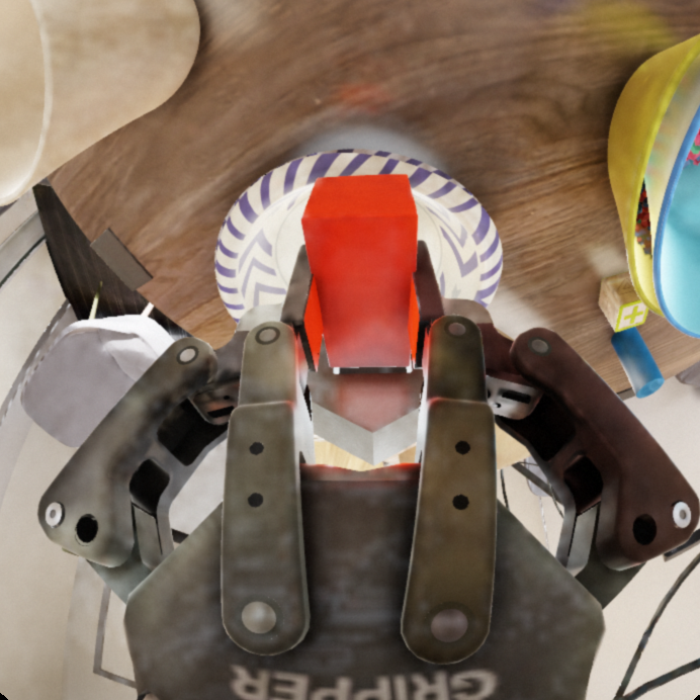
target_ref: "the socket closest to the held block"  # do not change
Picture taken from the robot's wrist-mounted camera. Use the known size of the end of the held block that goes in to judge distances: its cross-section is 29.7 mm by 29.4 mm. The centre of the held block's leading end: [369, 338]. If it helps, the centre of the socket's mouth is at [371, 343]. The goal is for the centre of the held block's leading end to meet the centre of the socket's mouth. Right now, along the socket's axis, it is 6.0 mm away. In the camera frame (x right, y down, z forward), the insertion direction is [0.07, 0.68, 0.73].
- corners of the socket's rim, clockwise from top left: [336, 318], [406, 316], [412, 372], [332, 374]
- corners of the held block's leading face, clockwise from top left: [335, 313], [405, 312], [409, 367], [328, 368]
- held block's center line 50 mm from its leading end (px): [362, 223]
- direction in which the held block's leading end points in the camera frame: [0.08, 0.70, 0.71]
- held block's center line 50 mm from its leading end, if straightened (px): [364, 224]
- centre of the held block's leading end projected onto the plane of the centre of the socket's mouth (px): [370, 348]
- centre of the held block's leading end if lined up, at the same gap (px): [371, 333]

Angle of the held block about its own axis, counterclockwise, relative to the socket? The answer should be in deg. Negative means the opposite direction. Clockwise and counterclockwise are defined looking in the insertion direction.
-2

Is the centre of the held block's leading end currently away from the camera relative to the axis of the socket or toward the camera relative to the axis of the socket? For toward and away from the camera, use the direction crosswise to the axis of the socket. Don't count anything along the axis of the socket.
toward

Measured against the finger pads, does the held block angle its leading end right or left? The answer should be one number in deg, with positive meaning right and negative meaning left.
1

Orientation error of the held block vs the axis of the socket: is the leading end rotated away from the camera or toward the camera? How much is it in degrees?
toward, 1°

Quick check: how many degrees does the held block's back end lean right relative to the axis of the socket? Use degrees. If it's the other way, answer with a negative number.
-1

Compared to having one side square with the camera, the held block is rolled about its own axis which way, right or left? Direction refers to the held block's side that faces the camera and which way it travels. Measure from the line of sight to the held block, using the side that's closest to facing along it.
left
